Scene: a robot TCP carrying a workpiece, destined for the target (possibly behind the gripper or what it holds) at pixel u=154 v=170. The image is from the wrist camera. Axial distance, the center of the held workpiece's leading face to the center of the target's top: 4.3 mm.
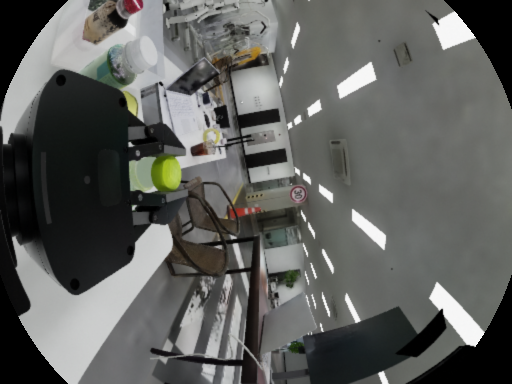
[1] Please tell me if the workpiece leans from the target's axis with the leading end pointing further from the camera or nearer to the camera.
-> Further
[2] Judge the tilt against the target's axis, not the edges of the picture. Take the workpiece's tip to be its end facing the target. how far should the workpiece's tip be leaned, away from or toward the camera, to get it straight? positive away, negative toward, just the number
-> -7°
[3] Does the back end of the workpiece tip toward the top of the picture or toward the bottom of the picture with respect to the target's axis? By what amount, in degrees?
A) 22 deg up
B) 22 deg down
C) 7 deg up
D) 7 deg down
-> D
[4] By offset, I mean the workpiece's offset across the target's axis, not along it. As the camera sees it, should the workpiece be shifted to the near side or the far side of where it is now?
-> the near side
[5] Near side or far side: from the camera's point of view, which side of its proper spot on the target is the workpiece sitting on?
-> Far side
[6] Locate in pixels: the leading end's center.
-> (162, 173)
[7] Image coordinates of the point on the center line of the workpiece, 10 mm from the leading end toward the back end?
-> (171, 173)
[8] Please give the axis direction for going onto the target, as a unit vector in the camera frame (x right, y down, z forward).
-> [-0.98, 0.17, 0.07]
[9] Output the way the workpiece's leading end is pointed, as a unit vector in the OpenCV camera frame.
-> [-0.99, 0.02, 0.16]
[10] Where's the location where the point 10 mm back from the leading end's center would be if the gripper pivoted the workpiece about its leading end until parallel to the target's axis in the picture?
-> (171, 171)
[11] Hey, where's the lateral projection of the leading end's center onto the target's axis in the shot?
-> (158, 169)
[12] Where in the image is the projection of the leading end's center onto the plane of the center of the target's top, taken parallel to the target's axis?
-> (158, 174)
